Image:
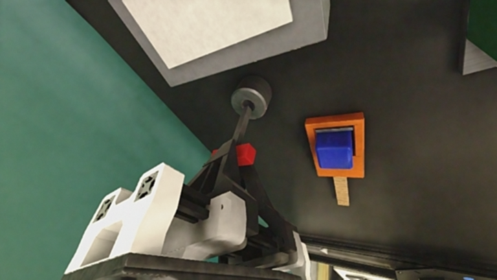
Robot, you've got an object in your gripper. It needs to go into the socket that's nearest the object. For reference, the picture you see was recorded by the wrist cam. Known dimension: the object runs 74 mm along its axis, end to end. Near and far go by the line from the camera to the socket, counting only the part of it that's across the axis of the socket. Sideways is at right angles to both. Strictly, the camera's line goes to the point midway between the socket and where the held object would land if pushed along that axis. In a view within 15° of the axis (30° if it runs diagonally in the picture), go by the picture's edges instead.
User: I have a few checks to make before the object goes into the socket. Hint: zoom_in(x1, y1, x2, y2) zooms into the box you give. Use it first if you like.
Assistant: zoom_in(190, 80, 290, 180)
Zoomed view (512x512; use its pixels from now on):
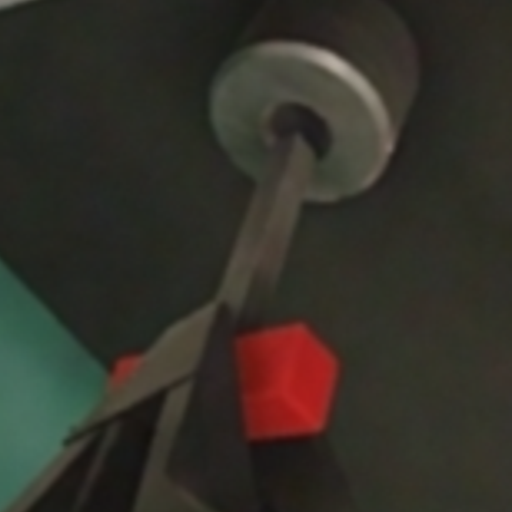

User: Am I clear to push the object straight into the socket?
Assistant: No. Swing the object's rear end 7 degrees left and 3 degrees toward the camera, pivoting on its leading end. Then slide it straight in.

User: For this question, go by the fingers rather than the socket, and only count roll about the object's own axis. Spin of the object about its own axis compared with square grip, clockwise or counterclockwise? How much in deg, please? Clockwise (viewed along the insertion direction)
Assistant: Can't tell exactly from this view: probably between 16 degrees clockwise and 13 degrees counterclockwise. A closer look or another angle would help.
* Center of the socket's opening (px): [295, 131]
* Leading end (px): [294, 147]
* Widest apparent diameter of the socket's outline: 72 px
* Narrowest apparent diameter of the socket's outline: 54 px
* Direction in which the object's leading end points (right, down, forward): [0.22, -0.79, 0.57]
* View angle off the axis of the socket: 41 degrees
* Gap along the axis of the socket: 4.6 mm
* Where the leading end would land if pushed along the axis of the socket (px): [300, 136]
